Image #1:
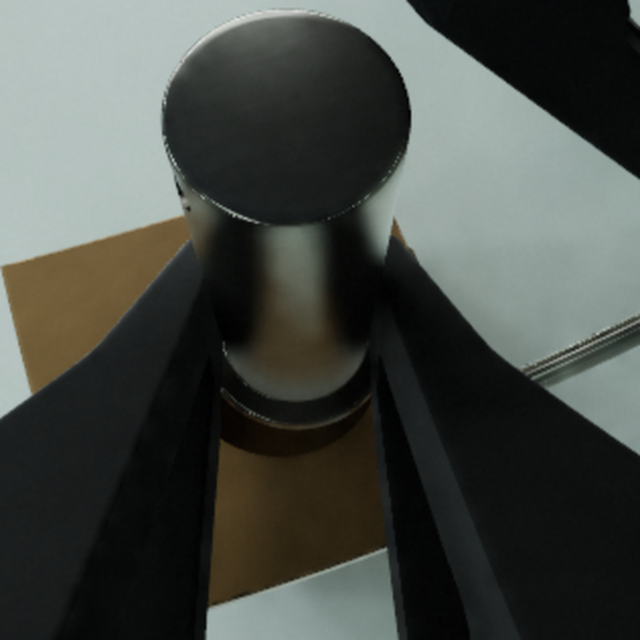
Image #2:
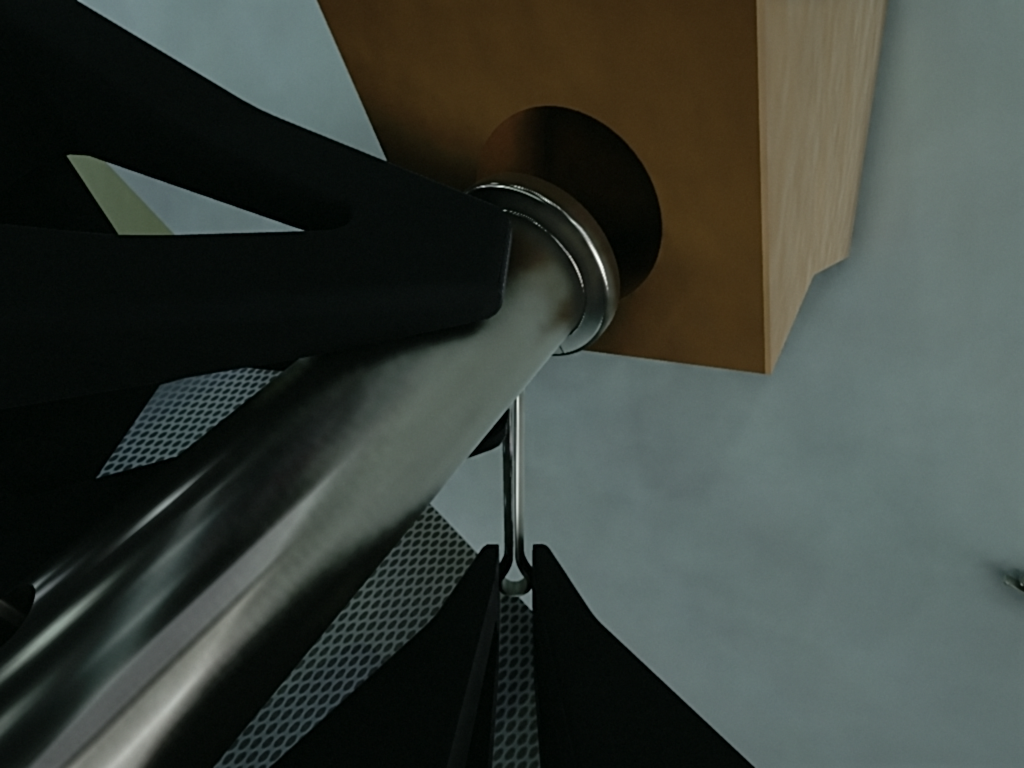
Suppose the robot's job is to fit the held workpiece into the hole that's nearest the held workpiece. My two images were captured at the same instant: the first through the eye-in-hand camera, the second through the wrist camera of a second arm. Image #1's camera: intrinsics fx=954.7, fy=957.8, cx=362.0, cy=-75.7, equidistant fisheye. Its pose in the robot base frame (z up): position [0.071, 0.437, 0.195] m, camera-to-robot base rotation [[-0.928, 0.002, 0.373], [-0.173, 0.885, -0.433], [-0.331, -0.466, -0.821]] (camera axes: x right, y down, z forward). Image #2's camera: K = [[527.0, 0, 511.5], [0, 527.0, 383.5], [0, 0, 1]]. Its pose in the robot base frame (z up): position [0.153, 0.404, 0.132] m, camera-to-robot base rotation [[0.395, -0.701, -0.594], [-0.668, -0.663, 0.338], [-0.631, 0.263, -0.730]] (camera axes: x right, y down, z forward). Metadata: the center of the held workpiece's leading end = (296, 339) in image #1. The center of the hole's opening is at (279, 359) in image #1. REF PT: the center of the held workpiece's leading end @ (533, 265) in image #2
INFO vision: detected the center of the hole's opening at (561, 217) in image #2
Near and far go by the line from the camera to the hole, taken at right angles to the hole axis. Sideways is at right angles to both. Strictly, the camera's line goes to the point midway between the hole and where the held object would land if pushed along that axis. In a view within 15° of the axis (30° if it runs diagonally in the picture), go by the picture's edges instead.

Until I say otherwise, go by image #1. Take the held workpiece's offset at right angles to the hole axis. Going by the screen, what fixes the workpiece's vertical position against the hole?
Bring it lower

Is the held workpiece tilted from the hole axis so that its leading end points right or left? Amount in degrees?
Right, 0.2 degrees

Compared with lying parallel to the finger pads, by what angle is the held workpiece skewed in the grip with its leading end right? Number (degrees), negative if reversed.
0.0

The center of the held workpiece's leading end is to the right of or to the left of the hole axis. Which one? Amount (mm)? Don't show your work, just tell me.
Right, 2 mm

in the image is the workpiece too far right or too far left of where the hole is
too far right

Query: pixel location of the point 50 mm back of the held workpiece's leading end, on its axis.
(289, 187)

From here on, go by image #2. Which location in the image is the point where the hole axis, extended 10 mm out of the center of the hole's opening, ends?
(523, 254)

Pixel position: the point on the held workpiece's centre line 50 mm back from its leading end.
(209, 587)

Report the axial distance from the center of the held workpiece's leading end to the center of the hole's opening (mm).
8 mm

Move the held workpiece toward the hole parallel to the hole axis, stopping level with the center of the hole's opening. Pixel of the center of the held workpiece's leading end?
(564, 234)

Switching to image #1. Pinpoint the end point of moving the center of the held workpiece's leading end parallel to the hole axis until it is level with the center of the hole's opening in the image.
(296, 354)
